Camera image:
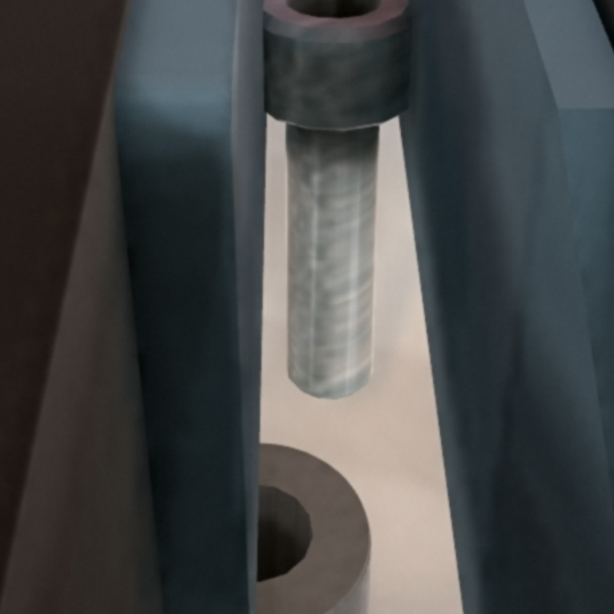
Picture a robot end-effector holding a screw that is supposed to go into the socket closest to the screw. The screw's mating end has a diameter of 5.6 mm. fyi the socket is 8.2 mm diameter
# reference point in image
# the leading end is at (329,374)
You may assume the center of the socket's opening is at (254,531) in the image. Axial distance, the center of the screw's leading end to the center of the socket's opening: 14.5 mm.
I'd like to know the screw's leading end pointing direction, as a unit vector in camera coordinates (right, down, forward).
[0.00, 0.94, 0.35]

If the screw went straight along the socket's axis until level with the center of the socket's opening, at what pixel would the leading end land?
(326,533)

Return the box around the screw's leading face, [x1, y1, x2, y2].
[287, 347, 372, 403]

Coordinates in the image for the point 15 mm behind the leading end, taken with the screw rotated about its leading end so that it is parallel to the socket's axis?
(333,181)

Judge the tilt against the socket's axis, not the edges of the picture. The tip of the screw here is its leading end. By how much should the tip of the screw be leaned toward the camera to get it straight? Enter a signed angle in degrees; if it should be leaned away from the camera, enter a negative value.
-5°

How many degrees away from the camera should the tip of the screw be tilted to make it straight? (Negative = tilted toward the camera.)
5°

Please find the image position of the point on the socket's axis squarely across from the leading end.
(251,372)

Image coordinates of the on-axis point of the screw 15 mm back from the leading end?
(331,170)

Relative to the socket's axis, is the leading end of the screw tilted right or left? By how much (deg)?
0°

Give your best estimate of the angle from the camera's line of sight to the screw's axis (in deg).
52°

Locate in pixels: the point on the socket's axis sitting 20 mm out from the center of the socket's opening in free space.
(250,304)

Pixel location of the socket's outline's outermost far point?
(255,484)
